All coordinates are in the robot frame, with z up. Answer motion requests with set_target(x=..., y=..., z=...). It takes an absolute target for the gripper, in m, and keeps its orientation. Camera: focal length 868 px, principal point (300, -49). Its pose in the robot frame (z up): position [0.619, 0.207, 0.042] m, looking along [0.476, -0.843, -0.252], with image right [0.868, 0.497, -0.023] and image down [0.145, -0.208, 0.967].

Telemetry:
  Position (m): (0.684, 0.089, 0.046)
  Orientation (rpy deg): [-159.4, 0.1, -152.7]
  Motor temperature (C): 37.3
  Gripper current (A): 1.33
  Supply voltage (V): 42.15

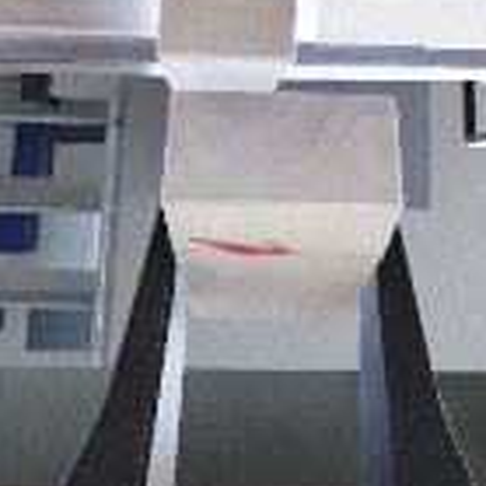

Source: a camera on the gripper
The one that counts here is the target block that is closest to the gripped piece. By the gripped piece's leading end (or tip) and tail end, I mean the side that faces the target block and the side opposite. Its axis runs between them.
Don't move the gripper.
set_target(x=0.684, y=0.089, z=0.046)
